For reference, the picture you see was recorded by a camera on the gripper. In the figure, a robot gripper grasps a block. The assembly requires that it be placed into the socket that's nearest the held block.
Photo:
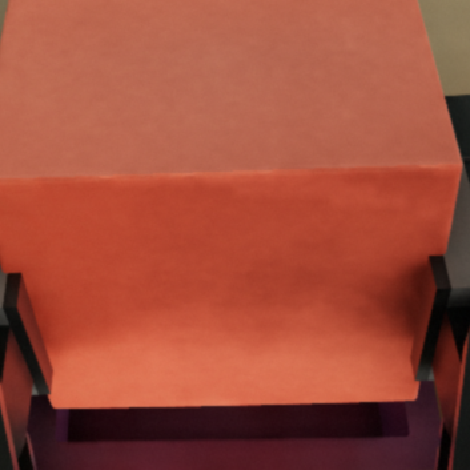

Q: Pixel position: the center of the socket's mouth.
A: [224, 286]
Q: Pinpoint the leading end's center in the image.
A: [225, 265]
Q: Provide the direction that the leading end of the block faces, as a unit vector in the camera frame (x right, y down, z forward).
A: [0.09, 0.72, 0.69]
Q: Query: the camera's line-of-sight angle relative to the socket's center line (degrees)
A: 28.2°
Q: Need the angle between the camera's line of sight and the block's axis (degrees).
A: 35.4°
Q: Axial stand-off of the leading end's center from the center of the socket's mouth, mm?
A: 6 mm
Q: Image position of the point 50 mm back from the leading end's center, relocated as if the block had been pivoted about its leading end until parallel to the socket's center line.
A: [244, 48]
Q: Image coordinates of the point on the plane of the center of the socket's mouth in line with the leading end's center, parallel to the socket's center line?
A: [224, 283]
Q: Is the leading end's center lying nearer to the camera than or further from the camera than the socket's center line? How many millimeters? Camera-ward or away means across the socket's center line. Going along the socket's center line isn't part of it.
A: Further, 1 mm
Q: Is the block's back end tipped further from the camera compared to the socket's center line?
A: Yes
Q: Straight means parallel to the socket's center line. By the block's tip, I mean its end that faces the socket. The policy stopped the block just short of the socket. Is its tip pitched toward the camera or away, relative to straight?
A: Its tip is pitched toward the camera.
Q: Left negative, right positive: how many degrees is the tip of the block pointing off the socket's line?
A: 5.3°
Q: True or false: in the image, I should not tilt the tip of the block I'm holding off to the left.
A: False
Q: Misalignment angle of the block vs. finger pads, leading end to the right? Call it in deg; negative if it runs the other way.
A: 0.1
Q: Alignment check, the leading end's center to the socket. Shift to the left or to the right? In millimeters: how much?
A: 0 mm
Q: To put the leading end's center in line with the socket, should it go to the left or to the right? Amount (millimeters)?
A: 0 mm
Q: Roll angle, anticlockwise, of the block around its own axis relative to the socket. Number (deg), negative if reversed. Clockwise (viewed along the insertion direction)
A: -0.9
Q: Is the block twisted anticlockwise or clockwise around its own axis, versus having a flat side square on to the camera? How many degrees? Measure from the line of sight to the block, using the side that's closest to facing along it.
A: Clockwise, 1.4°
